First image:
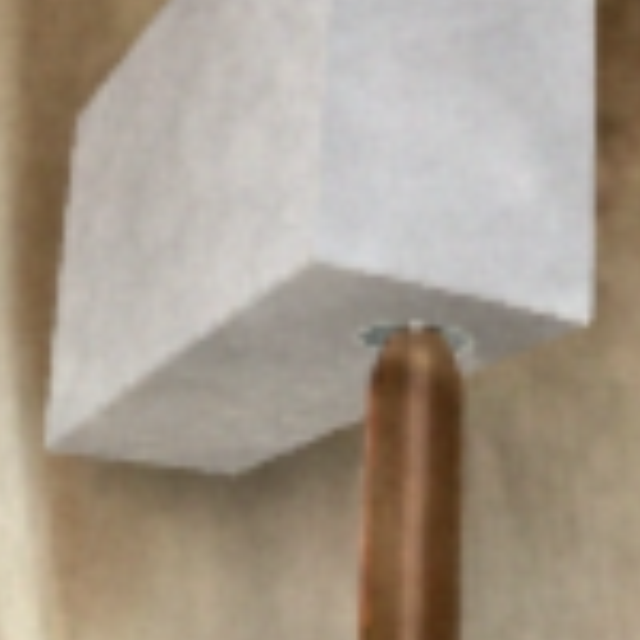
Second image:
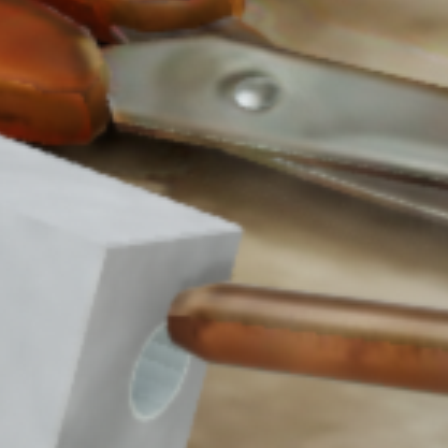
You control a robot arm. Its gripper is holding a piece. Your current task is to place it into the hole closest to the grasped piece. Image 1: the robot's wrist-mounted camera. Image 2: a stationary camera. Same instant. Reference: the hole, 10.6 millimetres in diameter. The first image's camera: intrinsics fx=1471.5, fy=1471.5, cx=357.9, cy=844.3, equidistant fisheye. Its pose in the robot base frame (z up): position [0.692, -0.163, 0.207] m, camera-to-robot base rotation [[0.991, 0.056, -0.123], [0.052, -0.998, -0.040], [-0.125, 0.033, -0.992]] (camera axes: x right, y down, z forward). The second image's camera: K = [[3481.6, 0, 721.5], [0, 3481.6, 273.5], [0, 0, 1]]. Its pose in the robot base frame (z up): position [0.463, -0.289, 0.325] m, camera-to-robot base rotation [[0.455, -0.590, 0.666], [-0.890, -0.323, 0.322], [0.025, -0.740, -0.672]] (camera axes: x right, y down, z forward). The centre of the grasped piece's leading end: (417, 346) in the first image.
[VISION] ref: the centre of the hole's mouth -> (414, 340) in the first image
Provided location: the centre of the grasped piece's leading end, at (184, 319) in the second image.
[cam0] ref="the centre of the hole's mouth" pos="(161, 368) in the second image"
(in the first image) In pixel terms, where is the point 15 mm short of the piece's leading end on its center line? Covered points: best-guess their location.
(412, 488)
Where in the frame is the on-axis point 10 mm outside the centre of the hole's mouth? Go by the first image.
(409, 437)
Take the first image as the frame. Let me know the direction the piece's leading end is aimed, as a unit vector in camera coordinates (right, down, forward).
[0.04, -0.98, 0.22]
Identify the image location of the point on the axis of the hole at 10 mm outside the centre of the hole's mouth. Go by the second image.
(240, 400)
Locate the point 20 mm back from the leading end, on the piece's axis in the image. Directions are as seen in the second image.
(343, 339)
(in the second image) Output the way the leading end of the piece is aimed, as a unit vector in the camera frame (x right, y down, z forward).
[-0.89, -0.10, 0.45]
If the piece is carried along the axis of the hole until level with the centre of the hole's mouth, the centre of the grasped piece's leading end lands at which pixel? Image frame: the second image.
(160, 309)
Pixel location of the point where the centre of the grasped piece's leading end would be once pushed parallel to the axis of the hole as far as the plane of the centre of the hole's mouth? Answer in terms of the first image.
(418, 315)
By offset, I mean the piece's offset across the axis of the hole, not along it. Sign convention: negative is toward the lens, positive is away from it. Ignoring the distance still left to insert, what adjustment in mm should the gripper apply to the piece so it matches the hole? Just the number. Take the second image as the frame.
5
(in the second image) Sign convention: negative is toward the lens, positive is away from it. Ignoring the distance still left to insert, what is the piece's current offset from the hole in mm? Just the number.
-5
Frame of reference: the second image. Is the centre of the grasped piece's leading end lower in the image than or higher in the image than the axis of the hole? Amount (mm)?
6 mm higher
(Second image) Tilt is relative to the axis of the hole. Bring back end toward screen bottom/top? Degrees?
Toward screen bottom, 11°
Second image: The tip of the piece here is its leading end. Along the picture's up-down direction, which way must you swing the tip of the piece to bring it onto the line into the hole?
Upward
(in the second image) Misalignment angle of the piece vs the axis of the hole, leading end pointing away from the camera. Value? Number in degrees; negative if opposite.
10
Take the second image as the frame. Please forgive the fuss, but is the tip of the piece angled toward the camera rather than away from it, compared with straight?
No
